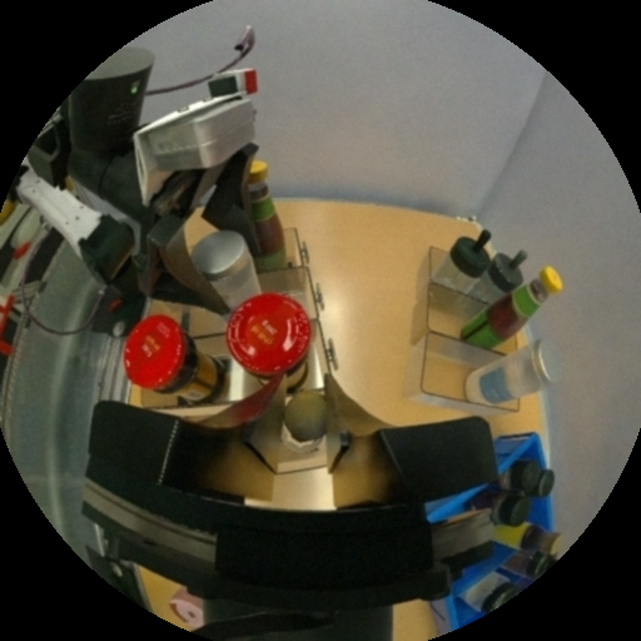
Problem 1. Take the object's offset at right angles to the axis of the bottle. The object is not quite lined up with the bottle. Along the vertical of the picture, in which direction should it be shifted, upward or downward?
Downward
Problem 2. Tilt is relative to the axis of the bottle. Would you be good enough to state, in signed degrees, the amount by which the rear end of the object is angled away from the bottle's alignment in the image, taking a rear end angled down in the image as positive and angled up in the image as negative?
+14°
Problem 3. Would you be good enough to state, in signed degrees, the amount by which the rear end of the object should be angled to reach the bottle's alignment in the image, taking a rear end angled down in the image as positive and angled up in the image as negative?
-14°
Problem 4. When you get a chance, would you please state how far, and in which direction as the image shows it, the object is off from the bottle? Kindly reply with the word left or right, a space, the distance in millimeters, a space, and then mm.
right 4.5 mm
